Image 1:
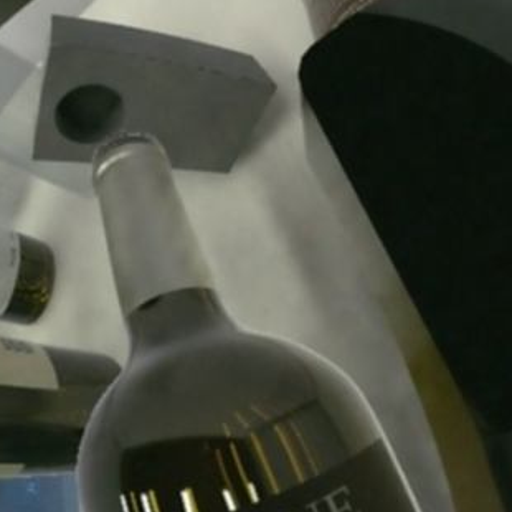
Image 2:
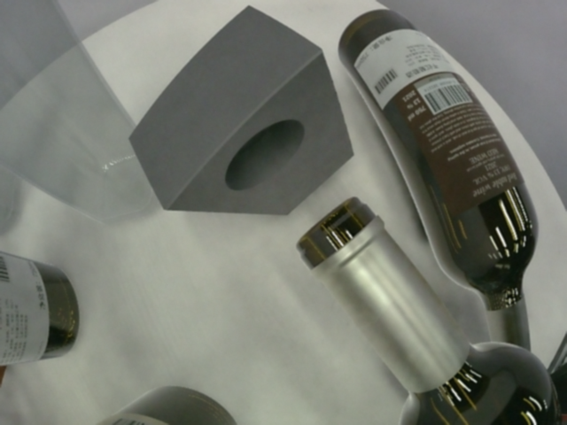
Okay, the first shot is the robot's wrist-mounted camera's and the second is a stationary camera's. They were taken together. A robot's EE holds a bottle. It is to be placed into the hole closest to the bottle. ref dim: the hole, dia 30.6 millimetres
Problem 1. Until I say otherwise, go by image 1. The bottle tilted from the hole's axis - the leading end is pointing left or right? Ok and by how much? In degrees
0.8° left
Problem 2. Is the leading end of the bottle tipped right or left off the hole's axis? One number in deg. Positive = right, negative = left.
-0.8
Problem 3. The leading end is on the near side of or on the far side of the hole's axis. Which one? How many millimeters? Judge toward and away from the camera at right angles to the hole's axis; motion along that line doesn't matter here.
5 mm to the far side
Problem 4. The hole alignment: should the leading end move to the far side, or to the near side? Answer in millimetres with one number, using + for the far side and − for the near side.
-5
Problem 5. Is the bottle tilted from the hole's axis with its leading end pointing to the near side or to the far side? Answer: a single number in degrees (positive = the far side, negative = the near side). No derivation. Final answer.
-0.7
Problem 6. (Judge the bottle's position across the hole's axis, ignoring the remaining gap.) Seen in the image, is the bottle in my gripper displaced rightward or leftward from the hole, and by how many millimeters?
Rightward, 11 mm
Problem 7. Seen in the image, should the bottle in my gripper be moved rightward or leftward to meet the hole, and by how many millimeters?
Leftward, 11 mm
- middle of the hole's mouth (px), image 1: [90, 115]
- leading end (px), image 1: [126, 156]
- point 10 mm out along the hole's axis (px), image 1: [92, 129]
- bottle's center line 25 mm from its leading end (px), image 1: [139, 204]
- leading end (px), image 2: [324, 220]
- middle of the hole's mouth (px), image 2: [266, 157]
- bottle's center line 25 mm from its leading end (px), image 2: [371, 278]
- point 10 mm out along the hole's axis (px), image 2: [286, 180]
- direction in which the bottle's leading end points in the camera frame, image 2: [-0.61, -0.76, 0.21]
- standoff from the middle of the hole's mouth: 25 mm
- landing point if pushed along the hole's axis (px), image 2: [279, 166]
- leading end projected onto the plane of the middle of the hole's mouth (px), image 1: [117, 119]
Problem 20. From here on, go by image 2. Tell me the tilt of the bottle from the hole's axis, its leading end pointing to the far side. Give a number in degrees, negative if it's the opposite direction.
-1.1
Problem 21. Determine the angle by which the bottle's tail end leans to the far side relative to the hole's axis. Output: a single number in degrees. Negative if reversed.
1.1
